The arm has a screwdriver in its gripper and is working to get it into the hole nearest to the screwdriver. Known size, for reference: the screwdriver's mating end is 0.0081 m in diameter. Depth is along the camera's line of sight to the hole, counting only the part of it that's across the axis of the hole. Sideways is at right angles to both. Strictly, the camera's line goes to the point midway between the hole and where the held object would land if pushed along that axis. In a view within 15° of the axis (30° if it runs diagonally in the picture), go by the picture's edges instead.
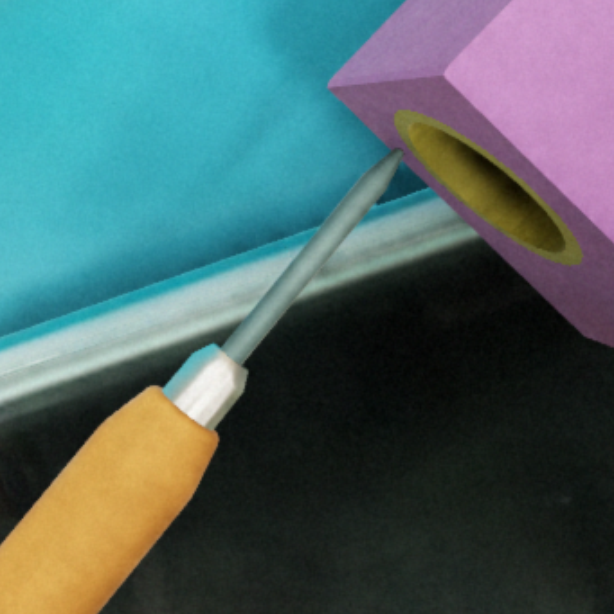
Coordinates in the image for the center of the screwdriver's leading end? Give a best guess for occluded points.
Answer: [401, 148]
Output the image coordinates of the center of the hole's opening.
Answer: [483, 187]
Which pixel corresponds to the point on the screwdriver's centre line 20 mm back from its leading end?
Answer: [229, 359]
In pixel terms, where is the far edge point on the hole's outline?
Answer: [465, 200]
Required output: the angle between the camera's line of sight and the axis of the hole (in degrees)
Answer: 77
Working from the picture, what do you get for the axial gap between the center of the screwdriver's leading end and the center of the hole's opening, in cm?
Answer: 0.03
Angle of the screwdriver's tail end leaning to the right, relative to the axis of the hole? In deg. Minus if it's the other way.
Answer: +5
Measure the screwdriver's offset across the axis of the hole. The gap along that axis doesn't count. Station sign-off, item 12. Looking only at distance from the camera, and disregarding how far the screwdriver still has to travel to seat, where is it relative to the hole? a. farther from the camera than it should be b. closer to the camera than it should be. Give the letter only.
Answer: a
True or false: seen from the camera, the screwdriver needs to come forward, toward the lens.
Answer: True
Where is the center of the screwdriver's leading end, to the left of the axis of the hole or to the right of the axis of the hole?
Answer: left
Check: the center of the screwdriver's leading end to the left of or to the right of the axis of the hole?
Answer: left
